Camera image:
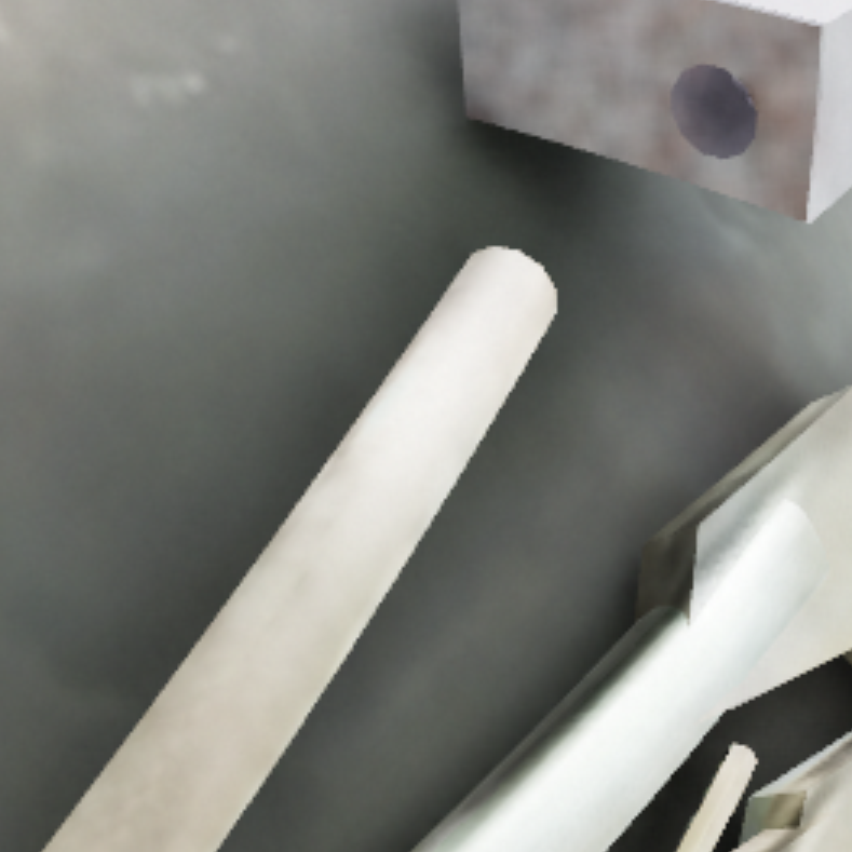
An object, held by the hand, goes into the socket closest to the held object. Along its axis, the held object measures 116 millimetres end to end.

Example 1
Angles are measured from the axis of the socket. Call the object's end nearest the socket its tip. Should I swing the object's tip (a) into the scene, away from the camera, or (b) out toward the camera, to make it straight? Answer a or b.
b
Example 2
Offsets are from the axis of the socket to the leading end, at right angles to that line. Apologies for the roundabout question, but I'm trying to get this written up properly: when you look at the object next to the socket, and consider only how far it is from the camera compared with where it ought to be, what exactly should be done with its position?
Move it closer to the camera
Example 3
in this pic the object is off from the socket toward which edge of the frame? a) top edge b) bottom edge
b
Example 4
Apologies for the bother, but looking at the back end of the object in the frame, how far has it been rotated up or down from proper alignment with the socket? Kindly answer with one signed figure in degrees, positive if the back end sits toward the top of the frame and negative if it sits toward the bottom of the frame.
-15.1°
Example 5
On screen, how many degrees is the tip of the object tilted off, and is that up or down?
15.1°, up
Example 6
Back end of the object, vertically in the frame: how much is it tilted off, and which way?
15.1°, down
